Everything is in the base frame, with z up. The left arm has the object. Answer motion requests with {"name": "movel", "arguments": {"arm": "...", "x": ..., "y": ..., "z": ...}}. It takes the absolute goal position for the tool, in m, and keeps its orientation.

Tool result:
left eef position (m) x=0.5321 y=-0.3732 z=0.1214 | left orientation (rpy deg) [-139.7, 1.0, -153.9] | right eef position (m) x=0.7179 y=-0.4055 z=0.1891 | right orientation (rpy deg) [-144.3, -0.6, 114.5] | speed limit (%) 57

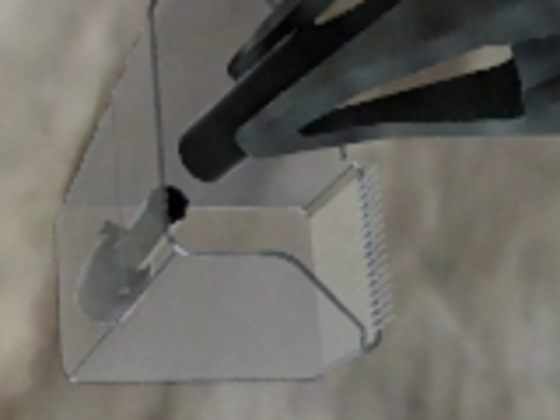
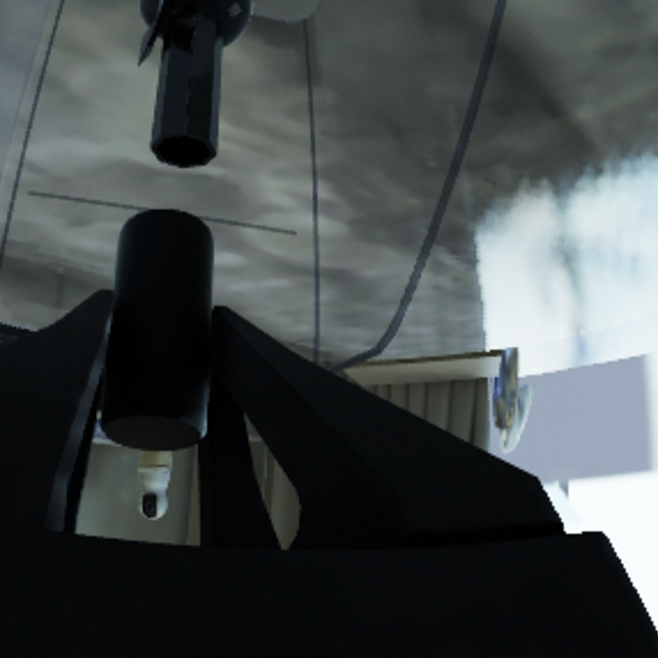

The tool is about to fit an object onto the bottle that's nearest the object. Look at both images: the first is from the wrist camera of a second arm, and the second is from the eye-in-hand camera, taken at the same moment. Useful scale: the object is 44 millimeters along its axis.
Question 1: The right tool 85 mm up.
{"name": "movel", "arguments": {"arm": "right", "x": 0.7179, "y": -0.4055, "z": 0.2741}}
